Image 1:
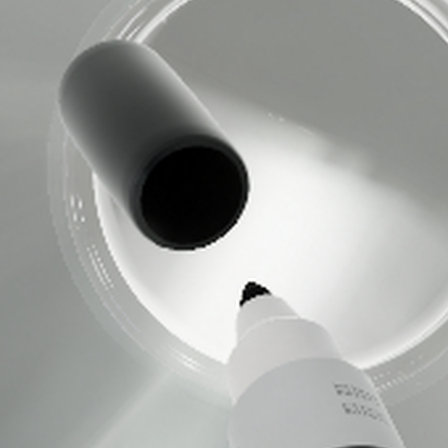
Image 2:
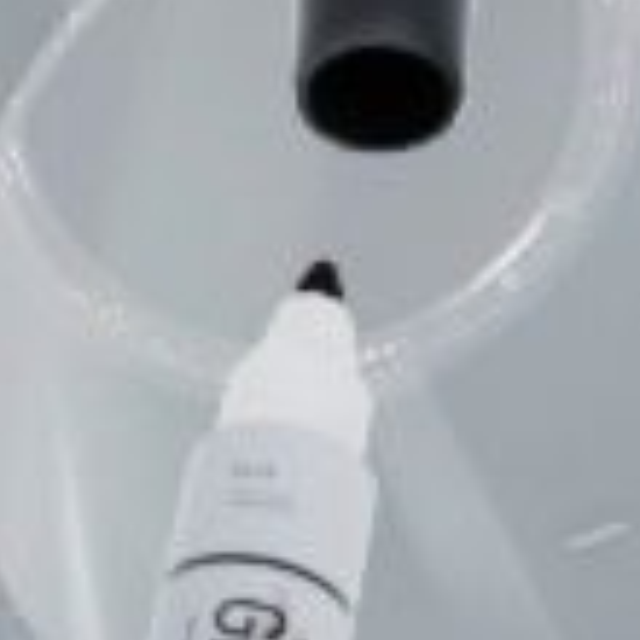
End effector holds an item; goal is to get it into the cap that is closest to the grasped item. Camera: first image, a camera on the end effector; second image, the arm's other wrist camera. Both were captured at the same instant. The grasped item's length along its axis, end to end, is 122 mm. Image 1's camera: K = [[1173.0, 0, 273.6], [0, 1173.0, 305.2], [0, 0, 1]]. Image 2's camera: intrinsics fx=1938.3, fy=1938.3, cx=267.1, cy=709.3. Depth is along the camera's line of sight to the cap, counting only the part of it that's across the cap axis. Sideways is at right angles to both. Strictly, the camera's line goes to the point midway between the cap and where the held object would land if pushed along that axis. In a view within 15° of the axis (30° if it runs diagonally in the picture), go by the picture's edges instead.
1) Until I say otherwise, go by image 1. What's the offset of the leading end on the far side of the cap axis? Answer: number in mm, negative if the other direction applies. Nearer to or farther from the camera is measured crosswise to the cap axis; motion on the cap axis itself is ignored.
5
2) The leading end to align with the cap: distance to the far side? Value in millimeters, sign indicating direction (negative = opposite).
-5
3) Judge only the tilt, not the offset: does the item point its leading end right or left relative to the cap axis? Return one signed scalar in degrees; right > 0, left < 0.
9
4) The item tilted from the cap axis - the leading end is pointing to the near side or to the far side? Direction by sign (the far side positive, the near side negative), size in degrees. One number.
0
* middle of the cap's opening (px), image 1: (192, 196)
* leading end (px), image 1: (250, 286)
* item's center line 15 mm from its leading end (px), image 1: (281, 364)
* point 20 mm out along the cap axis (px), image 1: (247, 267)
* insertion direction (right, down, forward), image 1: [-0.36, -0.48, 0.80]
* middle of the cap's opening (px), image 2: (378, 98)
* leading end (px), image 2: (325, 263)
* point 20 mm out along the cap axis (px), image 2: (371, 280)
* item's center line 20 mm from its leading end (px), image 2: (290, 440)
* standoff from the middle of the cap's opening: 17 mm
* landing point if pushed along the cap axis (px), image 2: (333, 114)
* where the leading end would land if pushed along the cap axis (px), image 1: (205, 226)
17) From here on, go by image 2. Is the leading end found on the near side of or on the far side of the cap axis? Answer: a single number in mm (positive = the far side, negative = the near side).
2
